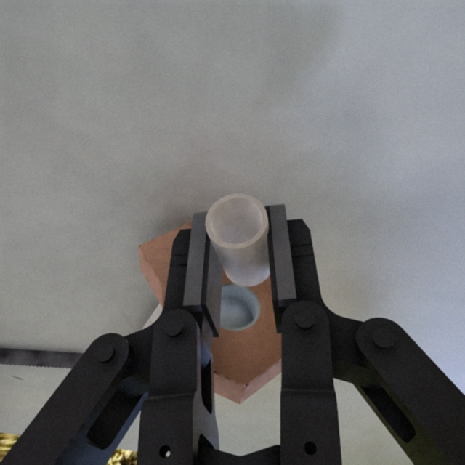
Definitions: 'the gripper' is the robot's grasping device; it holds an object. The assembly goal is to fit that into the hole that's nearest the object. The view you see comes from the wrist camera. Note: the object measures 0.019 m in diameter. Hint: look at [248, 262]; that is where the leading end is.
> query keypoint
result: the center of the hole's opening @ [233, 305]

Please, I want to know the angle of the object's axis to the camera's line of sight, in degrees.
23.1
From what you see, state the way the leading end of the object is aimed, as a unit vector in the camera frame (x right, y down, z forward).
[0.14, 0.45, 0.88]
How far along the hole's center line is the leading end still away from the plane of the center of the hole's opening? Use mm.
25.7 mm
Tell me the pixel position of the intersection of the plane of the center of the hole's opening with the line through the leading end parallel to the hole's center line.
[239, 299]
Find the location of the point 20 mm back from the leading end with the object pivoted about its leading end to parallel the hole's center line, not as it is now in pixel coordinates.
[256, 226]
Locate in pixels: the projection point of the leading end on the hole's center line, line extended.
[241, 269]
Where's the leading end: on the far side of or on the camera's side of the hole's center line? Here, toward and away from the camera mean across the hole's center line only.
Far side
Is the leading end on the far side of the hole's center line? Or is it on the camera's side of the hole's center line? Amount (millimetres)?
4.0 mm to the far side
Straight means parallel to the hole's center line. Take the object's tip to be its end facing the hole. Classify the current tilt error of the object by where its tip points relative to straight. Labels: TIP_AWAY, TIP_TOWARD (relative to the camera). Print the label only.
TIP_AWAY
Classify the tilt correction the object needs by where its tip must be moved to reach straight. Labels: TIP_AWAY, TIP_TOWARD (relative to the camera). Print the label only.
TIP_TOWARD
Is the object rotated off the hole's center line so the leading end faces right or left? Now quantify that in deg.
11.1 deg right
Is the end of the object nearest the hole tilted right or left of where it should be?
right
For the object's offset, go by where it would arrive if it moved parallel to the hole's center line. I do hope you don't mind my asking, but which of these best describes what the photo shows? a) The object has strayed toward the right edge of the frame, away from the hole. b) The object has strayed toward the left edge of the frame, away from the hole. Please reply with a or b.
a
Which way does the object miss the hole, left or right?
right
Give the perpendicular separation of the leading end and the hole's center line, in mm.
4.5
